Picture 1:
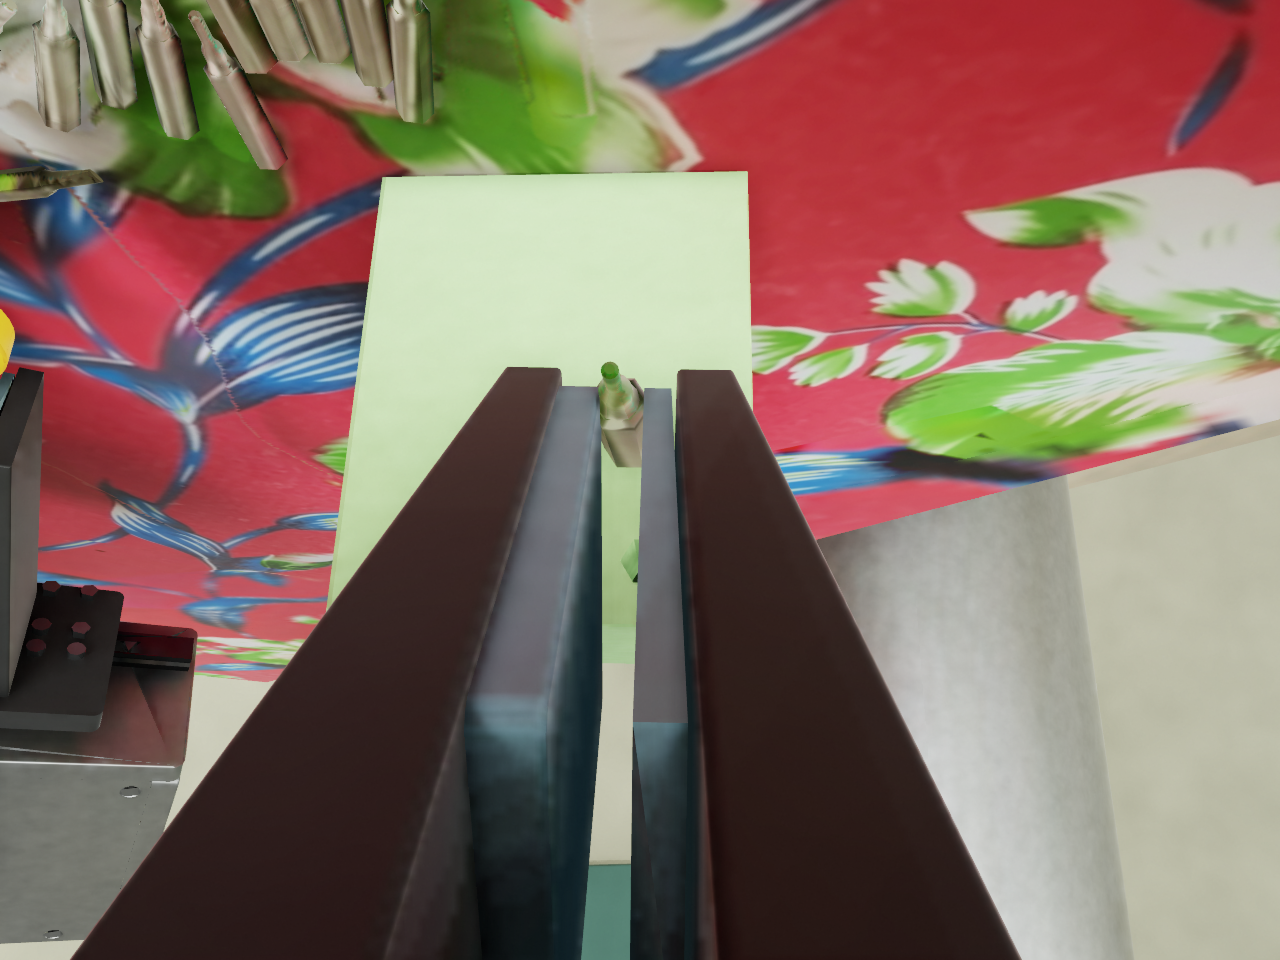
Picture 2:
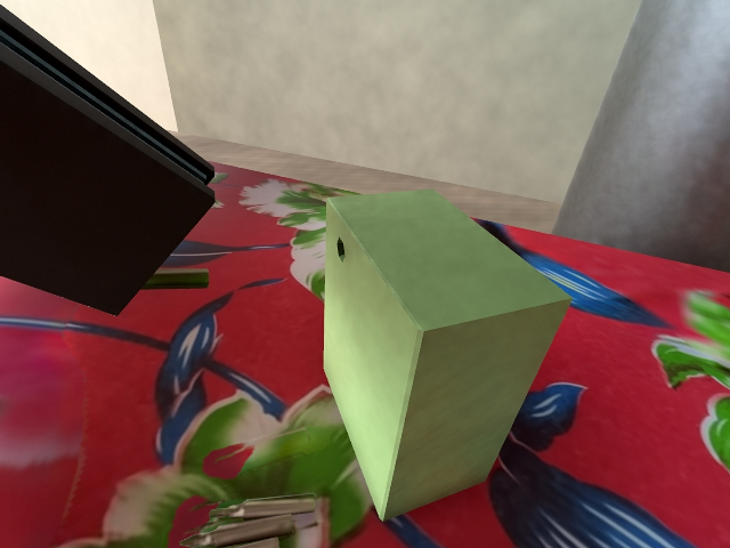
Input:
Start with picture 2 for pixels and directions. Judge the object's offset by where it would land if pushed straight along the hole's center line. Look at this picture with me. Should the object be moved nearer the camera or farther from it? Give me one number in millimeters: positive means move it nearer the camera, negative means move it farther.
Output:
+1 mm

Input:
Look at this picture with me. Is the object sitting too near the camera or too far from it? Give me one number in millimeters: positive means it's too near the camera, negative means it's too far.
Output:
-1 mm

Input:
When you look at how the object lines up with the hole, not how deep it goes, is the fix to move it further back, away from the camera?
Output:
No

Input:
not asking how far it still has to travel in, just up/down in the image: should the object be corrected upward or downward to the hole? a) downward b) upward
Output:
b

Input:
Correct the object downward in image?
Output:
No

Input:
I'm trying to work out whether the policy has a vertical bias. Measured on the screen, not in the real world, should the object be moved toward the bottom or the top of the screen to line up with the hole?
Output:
Top

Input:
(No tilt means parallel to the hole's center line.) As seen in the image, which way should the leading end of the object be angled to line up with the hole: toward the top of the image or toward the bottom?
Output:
top

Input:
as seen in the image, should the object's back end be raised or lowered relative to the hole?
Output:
it should be lowered.

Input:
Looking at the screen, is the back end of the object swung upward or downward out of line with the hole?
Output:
upward

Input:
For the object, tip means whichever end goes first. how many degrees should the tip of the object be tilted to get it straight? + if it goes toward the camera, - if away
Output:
+5°

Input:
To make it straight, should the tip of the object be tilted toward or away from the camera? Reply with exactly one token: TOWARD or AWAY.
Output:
TOWARD
